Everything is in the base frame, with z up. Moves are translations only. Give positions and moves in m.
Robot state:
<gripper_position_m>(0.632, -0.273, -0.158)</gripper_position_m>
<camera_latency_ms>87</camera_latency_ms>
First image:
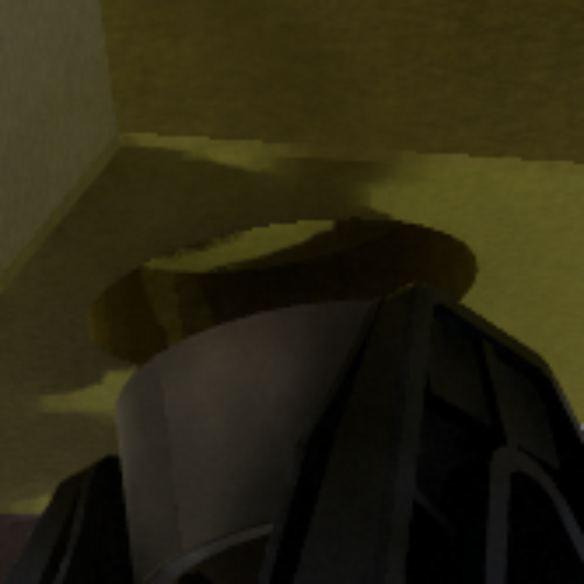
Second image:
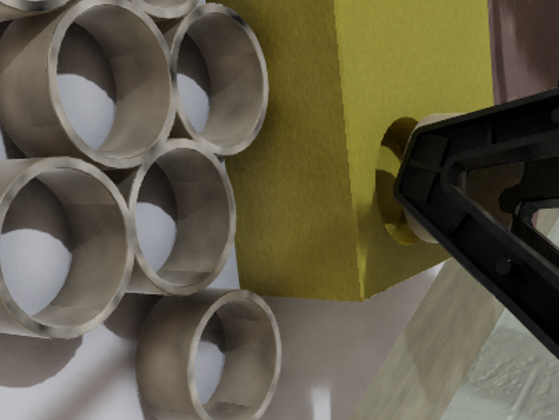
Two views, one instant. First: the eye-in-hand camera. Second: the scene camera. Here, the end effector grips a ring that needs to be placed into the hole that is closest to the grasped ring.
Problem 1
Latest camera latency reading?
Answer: 87 ms
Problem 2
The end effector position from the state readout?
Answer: (0.632, -0.273, -0.158)
